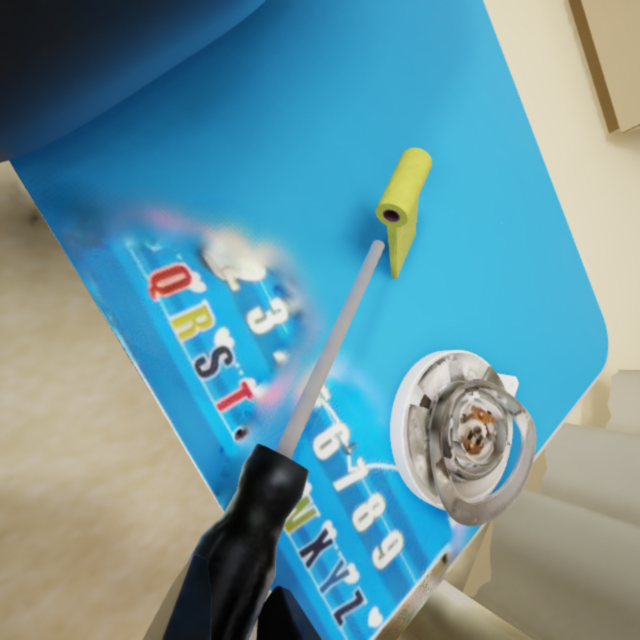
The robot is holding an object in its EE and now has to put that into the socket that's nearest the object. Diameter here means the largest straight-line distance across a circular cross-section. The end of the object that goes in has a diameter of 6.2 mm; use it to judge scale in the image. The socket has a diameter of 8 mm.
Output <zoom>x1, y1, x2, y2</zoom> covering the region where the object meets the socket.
<zoom>320, 170, 450, 300</zoom>
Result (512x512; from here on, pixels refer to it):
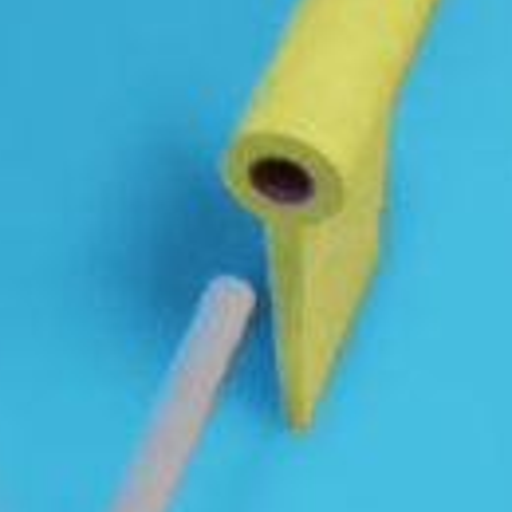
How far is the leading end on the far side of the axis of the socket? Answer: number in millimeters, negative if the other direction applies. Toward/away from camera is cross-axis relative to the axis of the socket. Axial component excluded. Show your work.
Leading end at [231, 292], socket at [280, 180]
Gap along the axis ≈ 22.3 mm
Pushed straight in, it lands at [294, 155]
Its miss has a component of 28.0 px nearer to the camera
Scale that way ≈ 5.09 px/mm
Offset = 28.0 / 5.09 = 5.5 mm
So: -5.5
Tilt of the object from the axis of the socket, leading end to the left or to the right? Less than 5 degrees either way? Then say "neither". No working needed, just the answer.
neither
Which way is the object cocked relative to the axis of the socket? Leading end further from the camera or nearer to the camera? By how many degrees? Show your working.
If it were straight, the object would be seen about 57° from end-on
It's seen about 47° from end-on
Its rear end leans 57 - 47 = 10° nearer to the camera, so its leading end points further from the camera
So: 10 degrees further
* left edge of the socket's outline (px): [252, 168]
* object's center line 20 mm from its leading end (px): [178, 410]
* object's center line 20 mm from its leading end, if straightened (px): [171, 424]
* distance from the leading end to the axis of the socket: 5.5 mm
